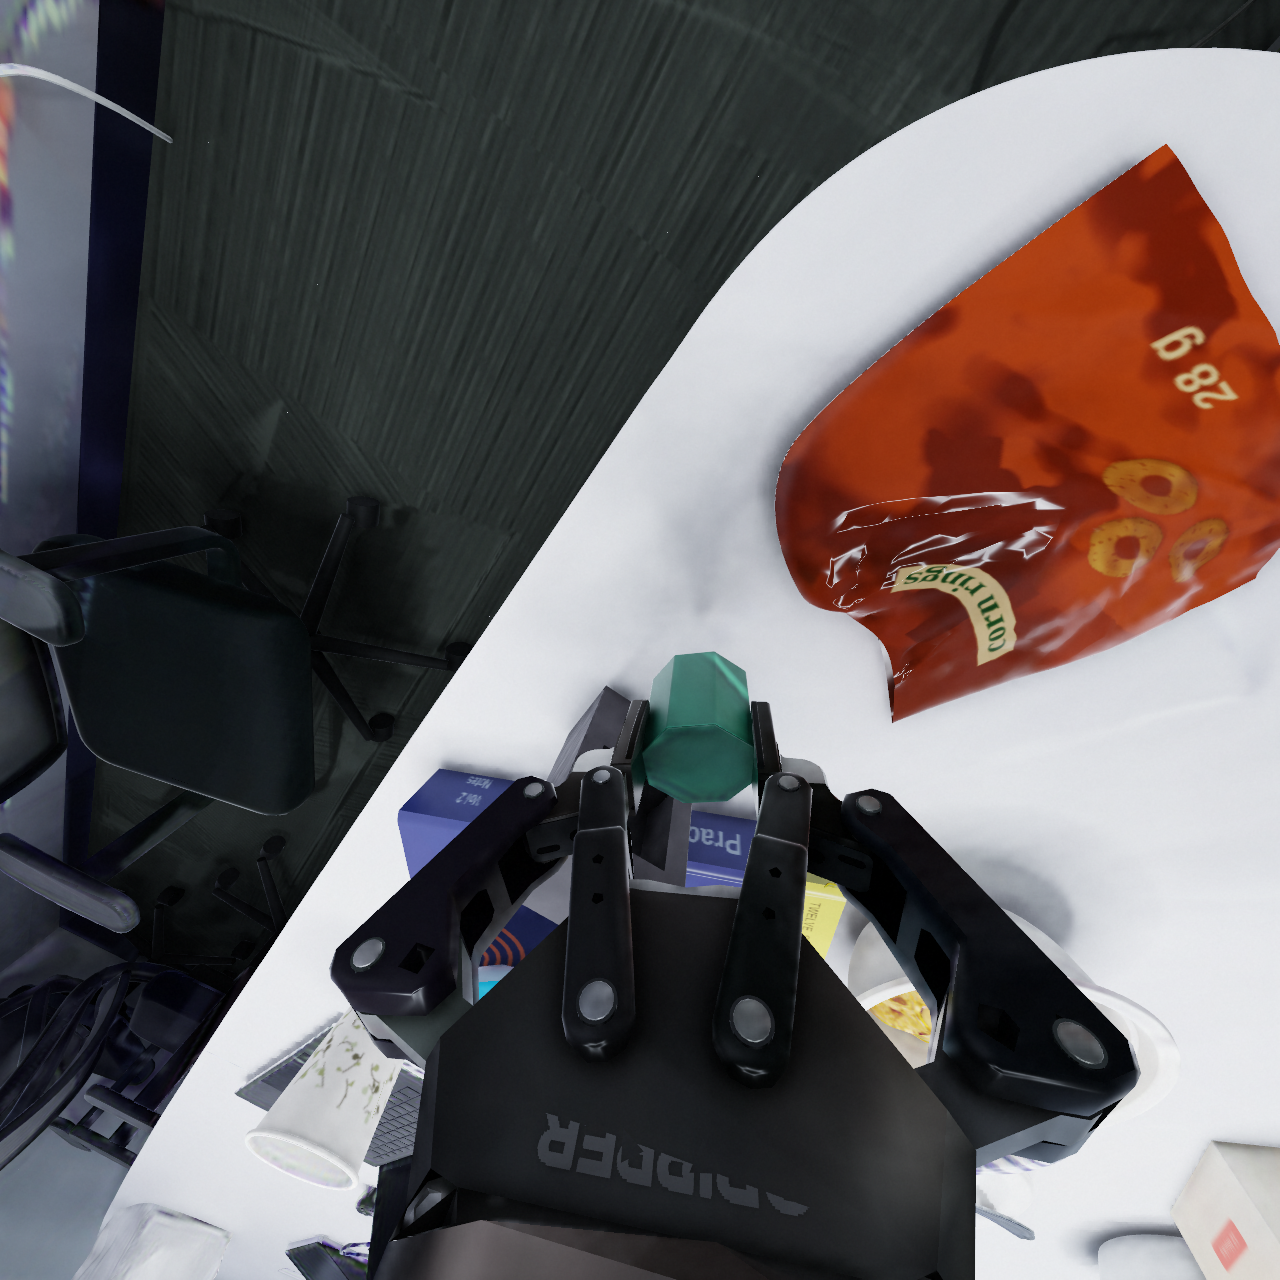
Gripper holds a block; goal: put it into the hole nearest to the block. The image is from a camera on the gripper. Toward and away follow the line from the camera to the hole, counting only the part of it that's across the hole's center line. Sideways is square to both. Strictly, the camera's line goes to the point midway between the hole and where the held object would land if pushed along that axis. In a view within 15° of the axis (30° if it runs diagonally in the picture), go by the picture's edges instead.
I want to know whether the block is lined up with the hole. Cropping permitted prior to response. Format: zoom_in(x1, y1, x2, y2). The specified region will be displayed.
zoom_in(470, 620, 790, 940)
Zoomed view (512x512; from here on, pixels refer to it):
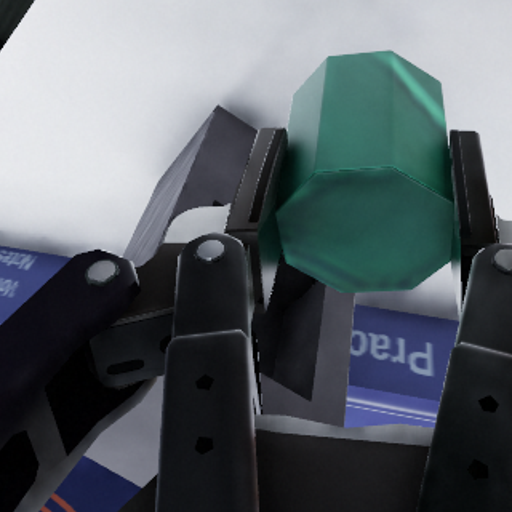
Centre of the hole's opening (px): (258, 292)
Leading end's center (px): (320, 210)
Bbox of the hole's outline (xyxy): [171, 199, 328, 403]
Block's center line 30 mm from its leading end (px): (398, 140)
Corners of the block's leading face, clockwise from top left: (298, 137), (353, 169), (347, 297), (280, 261)
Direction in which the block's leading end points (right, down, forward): [-0.54, 0.65, 0.53]
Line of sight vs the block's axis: 50.9°
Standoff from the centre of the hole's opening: 32 mm
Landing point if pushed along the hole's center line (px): (250, 283)

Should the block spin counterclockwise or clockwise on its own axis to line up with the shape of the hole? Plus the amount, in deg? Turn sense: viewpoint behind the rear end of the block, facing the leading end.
Clockwise, 5.8°

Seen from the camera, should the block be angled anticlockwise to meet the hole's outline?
No

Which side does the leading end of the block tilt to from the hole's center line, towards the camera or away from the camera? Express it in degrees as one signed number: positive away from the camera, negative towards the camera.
4.5

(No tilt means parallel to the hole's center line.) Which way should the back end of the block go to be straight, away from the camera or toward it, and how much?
Away from the camera, 4.5 degrees.

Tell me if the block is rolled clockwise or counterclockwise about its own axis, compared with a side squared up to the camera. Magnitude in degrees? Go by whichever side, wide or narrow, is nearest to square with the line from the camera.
Counterclockwise, 29.9°

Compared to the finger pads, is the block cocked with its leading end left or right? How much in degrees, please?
Left, 39.2°
